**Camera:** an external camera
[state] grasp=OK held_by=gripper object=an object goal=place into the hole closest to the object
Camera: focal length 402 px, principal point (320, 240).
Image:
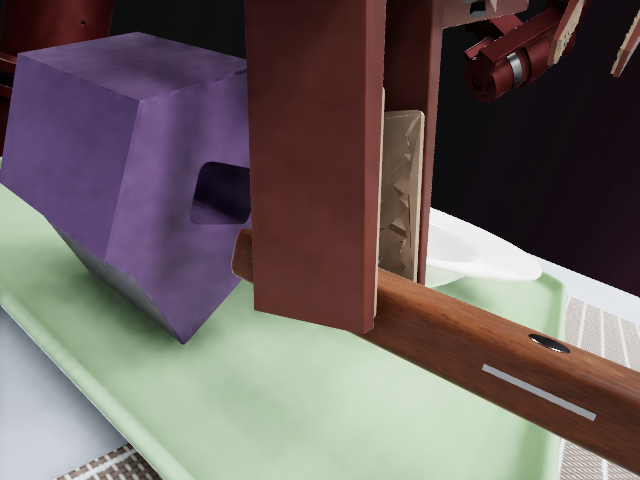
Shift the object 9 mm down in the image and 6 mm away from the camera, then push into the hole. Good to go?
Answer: No. That move goes the wrong way. Tilt the object's tail end 4° down in the image and 3° away from the camera, pivoting on its leading end. Shift the object 9 mm up in the image and 6 mm away from the camera. Then guide it straight in.
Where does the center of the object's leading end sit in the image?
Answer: (251, 247)
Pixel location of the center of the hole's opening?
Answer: (227, 195)
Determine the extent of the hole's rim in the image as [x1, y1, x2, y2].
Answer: [185, 159, 262, 224]
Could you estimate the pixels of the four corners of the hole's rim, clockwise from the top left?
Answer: (202, 159), (262, 170), (246, 224), (185, 224)
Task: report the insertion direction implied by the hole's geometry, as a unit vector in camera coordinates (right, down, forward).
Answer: [-0.80, -0.39, 0.46]
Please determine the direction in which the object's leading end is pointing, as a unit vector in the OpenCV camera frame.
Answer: [-0.80, -0.32, 0.50]
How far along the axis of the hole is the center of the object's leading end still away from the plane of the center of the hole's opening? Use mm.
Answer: 19 mm
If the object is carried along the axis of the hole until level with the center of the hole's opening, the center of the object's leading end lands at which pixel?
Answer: (197, 217)
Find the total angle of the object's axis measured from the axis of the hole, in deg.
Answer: 5°
